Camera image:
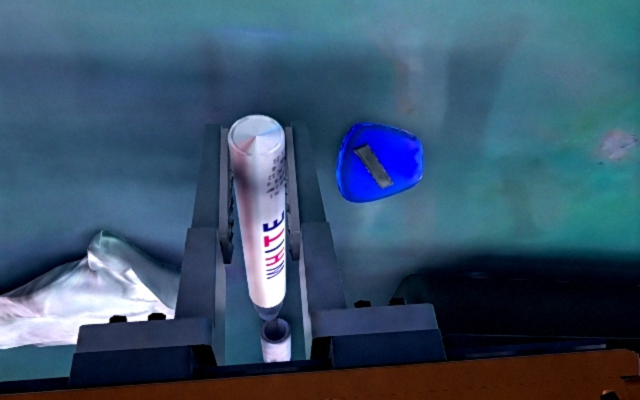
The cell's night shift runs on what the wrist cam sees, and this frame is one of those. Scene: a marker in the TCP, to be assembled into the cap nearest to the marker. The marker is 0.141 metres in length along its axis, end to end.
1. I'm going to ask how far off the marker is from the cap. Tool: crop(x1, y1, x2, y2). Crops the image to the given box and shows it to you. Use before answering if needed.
crop(220, 270, 320, 370)
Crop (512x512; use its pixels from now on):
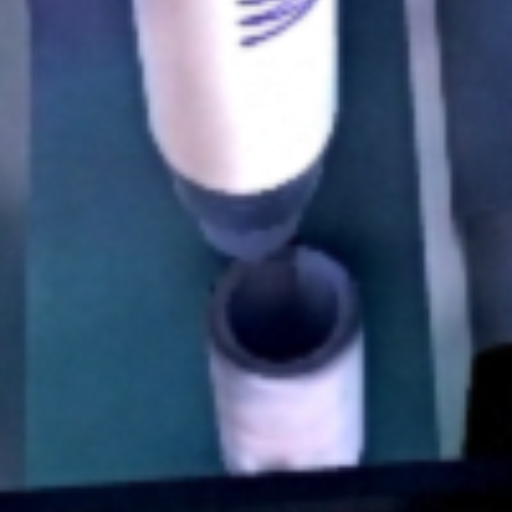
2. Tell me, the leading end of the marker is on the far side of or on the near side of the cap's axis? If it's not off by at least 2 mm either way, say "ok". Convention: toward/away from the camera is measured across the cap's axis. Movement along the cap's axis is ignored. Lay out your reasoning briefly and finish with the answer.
Leading end at (253, 255), cap at (282, 310)
Gap along the axis ≈ 6.8 mm
Pushed straight in, it lands at (256, 290)
Its miss has a component of 22.3 px to the far side
Scale that way ≈ 9.03 px/mm
Offset = 22.3 / 9.03 = 2.5 mm
=> far side
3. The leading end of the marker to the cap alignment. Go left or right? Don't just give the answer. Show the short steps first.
Leading end at (253, 255), cap at (282, 310)
Gap along the axis ≈ 6.8 mm
Pushed straight in, it lands at (256, 290)
Its miss has a component of 25.1 px left
Scale that way ≈ 10.2 px/mm
Offset = 25.1 / 10.2 = 2.5 mm
=> right
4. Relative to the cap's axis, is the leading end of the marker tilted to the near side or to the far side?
far side
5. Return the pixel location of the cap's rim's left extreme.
(225, 316)
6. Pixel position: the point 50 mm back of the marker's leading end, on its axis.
(237, 28)
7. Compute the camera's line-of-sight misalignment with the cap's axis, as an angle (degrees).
29°
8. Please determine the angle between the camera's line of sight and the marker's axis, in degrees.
22°
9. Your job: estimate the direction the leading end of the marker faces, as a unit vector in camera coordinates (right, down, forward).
[-0.05, 0.56, 0.83]
